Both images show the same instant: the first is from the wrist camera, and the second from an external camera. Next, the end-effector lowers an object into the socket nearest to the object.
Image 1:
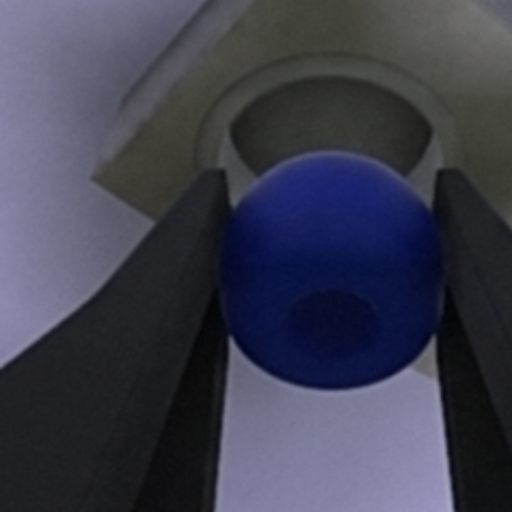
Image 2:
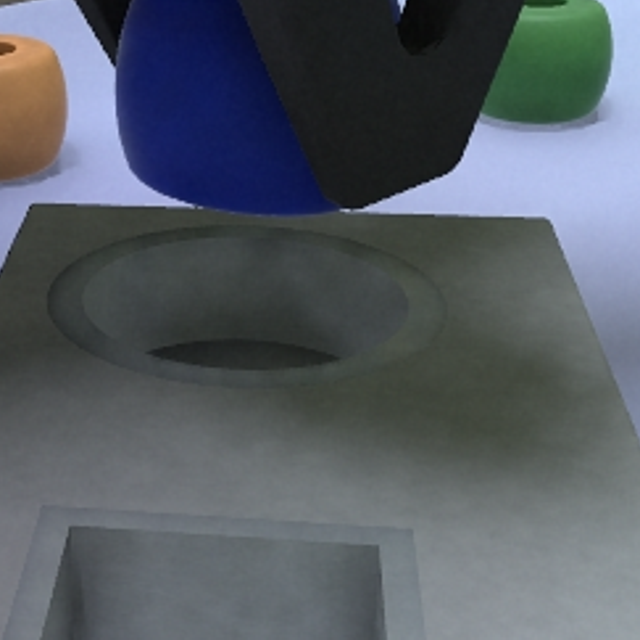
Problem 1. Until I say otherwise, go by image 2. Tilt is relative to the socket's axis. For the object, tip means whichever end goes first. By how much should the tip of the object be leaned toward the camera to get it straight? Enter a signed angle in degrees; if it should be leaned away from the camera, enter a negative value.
-3.5°

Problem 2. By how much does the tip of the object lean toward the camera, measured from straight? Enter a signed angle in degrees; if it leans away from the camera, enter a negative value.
3.5°

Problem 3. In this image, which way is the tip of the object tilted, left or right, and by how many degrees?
Left, 4.8 degrees
